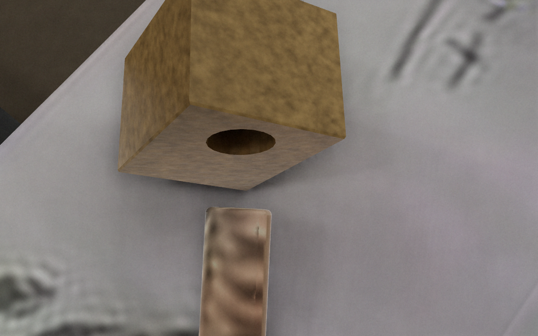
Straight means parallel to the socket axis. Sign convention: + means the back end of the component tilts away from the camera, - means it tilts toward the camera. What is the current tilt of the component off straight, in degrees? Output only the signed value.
+16.1
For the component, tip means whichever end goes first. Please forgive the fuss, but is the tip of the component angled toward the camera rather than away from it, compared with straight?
Yes
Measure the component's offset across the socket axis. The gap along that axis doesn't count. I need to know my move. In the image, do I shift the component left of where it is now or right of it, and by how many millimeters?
Right of it, 0.6 mm
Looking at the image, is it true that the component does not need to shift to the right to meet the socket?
No
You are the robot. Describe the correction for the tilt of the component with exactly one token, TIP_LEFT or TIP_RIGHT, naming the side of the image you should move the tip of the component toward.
TIP_LEFT
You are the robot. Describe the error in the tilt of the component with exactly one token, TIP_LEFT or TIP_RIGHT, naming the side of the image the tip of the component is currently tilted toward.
TIP_RIGHT
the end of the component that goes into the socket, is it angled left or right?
right
